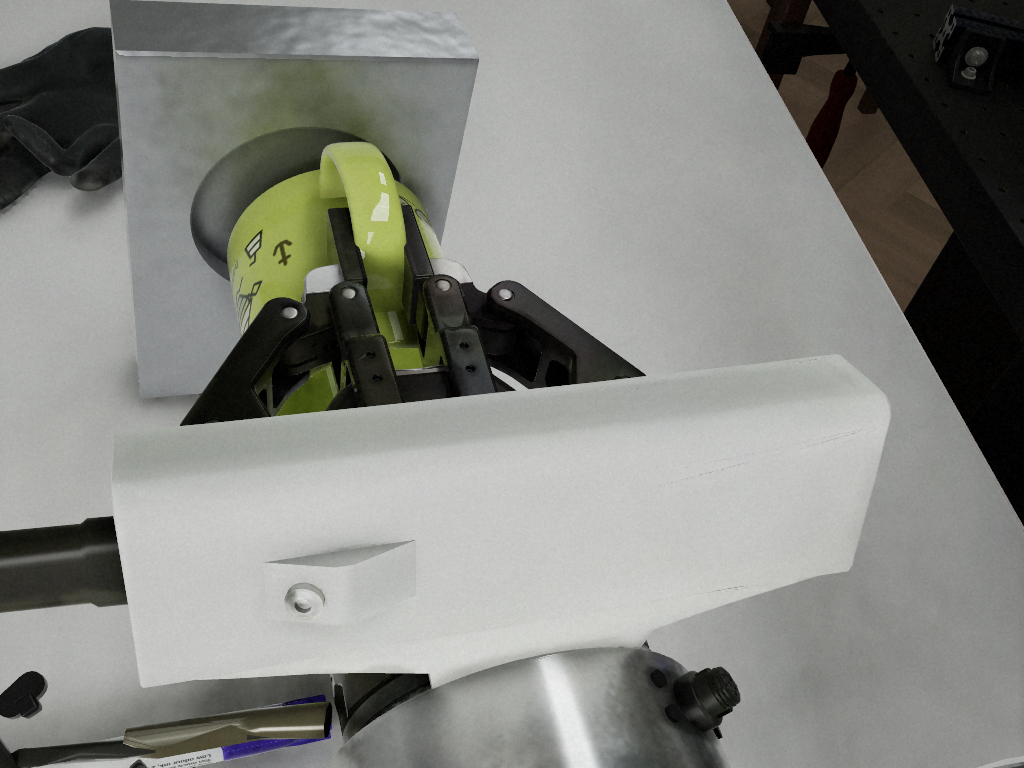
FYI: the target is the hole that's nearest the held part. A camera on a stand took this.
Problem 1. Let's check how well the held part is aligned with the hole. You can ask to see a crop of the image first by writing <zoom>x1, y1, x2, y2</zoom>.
<zoom>90, 0, 620, 530</zoom>
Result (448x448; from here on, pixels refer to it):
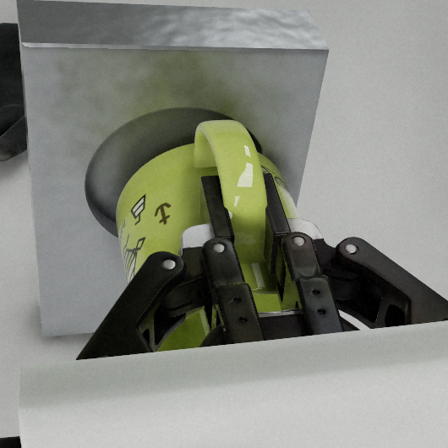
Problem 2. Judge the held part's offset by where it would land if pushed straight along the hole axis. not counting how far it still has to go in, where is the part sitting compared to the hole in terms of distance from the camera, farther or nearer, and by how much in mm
farther, 18.4 mm
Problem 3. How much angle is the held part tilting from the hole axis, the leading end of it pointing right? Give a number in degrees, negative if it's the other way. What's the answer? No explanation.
0.4
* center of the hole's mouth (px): (178, 183)
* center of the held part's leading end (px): (204, 211)
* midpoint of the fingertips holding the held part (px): (235, 193)
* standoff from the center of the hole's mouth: 2.7 mm
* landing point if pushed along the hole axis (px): (203, 207)
